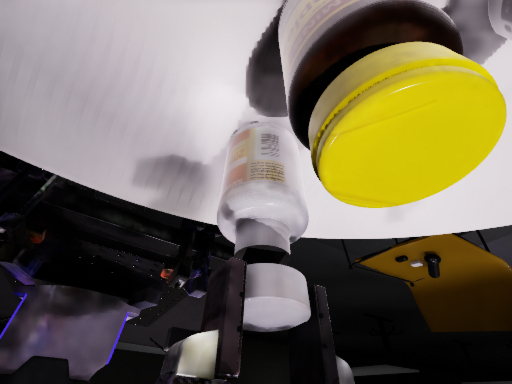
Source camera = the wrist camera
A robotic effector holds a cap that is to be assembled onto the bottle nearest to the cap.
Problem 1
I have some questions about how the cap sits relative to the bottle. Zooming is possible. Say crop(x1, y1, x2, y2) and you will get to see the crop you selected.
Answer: crop(180, 230, 310, 360)
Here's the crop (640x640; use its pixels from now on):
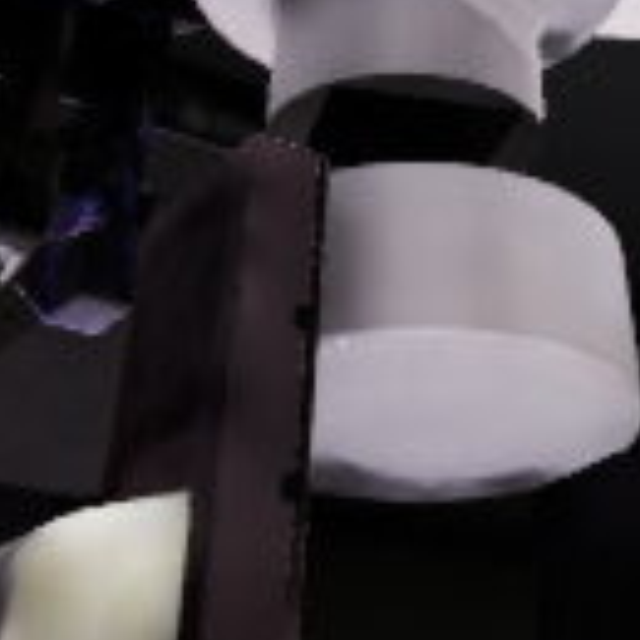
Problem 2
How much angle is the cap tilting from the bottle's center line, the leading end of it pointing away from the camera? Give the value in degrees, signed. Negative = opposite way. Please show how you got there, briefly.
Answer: If it were straight, the cap would be seen about 70° from end-on
It's seen about 64° from end-on
Its back end leans 70 - 64 = 6° closer to the camera, so its leading end points farther from the camera
=> +6
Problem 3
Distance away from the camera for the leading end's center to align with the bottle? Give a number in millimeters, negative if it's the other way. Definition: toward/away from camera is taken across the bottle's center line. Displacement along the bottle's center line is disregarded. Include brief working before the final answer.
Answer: Leading end at [416, 269], bottle at [404, 142]
Gap along the axis ≈ 16.5 mm
Pushed straight on, it lands at [415, 112]
Its miss has a component of 29.9 px closer to the camera
Scale that way ≈ 4.25 px/mm
Offset = 29.9 / 4.25 = 7.0 mm
=> +7.0
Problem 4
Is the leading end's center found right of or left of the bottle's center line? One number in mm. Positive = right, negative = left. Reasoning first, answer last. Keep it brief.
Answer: Leading end at [416, 269], bottle at [404, 142]
Gap along the axis ≈ 16.5 mm
Pushed straight on, it lands at [415, 112]
Its miss has a component of 10.8 px right
Scale that way ≈ 9.24 px/mm
Offset = 10.8 / 9.24 = 1.2 mm
=> +1.2
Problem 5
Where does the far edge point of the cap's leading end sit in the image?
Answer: [415, 353]
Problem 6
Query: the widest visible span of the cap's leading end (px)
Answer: 406
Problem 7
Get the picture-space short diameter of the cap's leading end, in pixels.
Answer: 190
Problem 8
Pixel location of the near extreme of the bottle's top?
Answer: [404, 72]
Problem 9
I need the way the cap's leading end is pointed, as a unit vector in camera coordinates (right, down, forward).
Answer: [0.01, -0.68, 0.73]
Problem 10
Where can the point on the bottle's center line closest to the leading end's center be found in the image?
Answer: [404, 294]
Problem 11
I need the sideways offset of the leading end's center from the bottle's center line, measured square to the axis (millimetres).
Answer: 7.1
